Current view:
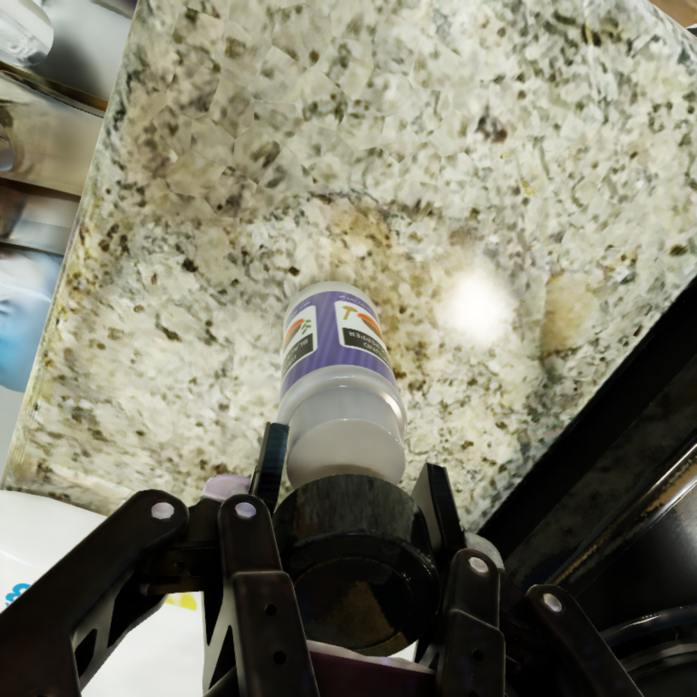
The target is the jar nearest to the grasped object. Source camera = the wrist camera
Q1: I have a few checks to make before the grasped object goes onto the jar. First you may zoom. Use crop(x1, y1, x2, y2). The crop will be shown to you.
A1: crop(210, 380, 490, 660)
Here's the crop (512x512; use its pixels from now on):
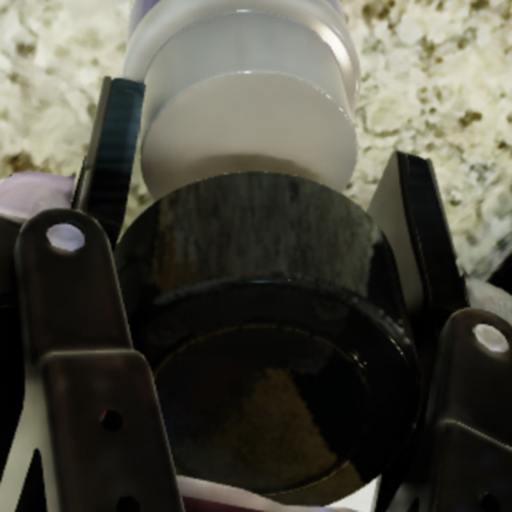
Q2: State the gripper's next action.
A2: Tilt the grasped object's rear end 2.4° to the right and 5.9° away from the viewer, pivoting on its leading end. Move the grasped object 1.7 mm to the right and 1.8 mm toward the viewer. Then push it straight on.
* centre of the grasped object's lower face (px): [252, 291]
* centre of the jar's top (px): [249, 160]
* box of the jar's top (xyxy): [139, 71, 356, 240]
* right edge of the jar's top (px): [358, 148]
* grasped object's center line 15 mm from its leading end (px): [255, 370]
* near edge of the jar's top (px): [241, 71]
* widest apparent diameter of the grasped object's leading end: 292 px
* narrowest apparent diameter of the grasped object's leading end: 226 px
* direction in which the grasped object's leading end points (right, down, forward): [-0.03, -0.39, 0.92]
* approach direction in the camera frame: [-0.08, -0.48, 0.87]
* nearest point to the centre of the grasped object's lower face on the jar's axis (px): [262, 282]
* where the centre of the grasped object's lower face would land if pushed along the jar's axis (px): [241, 169]
